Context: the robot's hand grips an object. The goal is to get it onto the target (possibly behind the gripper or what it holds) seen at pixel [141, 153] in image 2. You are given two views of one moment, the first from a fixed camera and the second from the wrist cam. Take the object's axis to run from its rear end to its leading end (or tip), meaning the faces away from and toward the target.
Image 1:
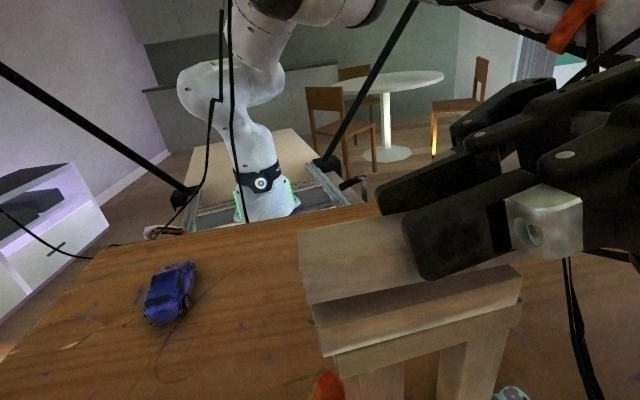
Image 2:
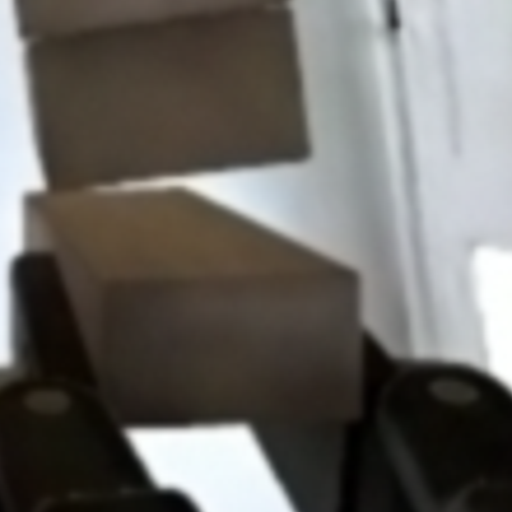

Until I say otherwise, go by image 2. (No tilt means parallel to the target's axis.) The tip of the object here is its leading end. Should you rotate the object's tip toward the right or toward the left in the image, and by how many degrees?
Toward the left, 6°
